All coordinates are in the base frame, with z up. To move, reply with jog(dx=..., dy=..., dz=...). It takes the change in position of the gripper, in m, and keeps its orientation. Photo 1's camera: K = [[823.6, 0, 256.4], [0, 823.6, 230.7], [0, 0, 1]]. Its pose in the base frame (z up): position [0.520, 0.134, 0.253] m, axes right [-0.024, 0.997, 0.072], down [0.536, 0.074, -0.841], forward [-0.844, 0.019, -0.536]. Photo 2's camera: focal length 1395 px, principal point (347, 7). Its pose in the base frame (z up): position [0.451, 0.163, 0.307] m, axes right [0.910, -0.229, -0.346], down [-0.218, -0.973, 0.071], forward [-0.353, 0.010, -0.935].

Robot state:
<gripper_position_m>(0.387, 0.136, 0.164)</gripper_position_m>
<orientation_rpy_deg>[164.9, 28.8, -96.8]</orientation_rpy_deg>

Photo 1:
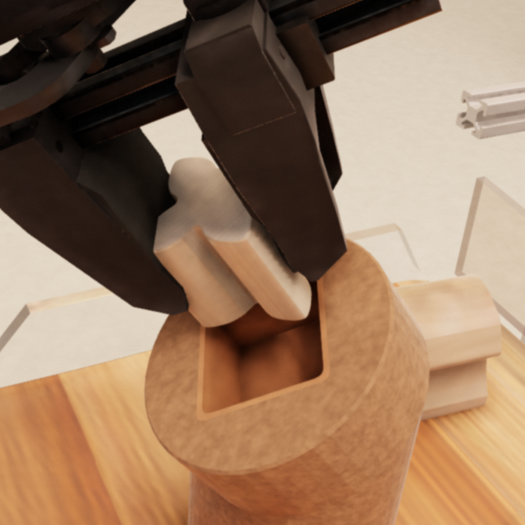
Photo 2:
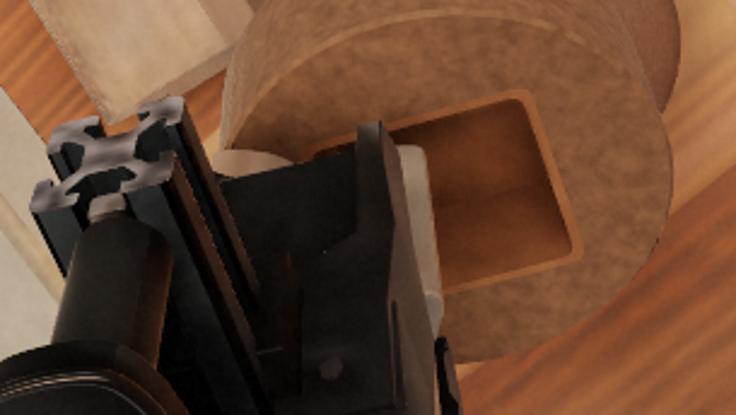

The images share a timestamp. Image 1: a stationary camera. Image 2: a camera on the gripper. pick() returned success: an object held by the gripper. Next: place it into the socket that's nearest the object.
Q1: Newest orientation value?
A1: [164.9, 28.8, -96.8]
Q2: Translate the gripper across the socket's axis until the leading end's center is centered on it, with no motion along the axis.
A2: jog(dx=0.014, dy=-0.002, dz=-0.005)
